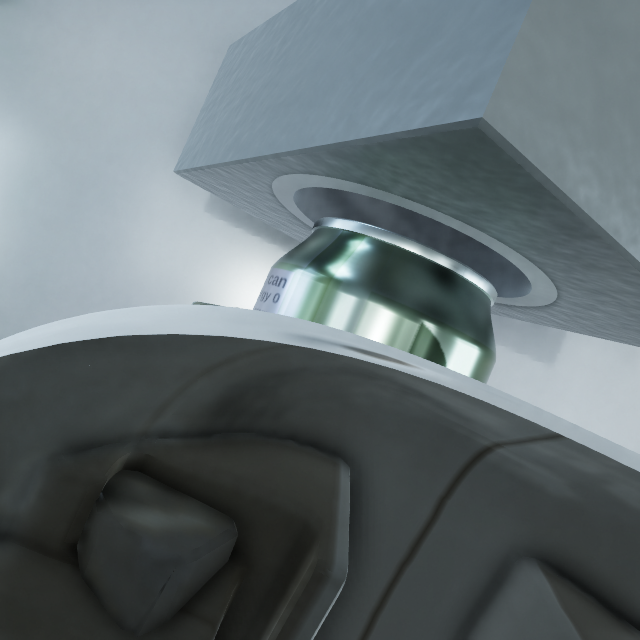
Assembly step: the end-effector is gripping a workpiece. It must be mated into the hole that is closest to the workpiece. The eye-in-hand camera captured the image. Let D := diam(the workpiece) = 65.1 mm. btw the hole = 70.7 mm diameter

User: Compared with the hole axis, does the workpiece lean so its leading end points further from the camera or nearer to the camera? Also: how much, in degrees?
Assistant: 0°
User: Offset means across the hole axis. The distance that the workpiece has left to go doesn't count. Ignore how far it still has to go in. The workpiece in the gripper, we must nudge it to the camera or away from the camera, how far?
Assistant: Away from the camera, 4.4 mm.
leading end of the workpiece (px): (403, 260)
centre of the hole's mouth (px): (407, 247)
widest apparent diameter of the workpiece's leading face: 197 px
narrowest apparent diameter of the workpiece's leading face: 40 px
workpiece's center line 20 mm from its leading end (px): (375, 326)
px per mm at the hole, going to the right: 3.5
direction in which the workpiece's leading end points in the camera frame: [0.40, -0.92, 0.04]
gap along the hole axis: 4.6 mm
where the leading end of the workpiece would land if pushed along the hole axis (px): (410, 244)
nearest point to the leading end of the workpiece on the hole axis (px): (400, 262)
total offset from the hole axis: 4.4 mm
